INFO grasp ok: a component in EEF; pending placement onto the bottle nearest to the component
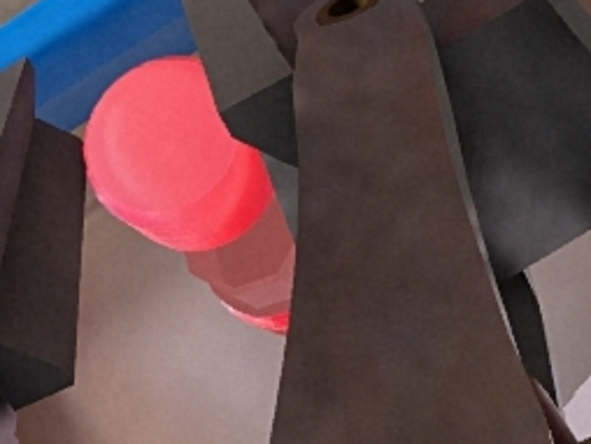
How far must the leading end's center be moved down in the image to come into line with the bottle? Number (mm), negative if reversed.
+10

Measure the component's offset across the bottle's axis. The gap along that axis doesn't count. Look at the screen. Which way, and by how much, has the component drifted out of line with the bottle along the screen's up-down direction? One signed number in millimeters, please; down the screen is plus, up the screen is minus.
-10 mm

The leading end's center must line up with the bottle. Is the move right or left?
Right

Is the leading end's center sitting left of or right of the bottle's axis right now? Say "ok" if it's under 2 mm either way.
Left

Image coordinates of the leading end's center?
[197, 170]

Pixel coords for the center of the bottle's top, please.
[241, 228]

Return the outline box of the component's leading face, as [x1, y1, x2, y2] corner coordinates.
[120, 93, 278, 251]

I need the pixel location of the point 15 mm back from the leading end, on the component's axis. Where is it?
[170, 142]

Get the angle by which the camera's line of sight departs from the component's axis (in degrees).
24°

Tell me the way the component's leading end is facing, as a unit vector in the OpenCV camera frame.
[0.33, 0.37, 0.87]

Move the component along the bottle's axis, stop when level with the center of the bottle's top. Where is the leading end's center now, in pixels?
[206, 177]

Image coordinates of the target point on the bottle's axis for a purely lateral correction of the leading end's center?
[233, 222]
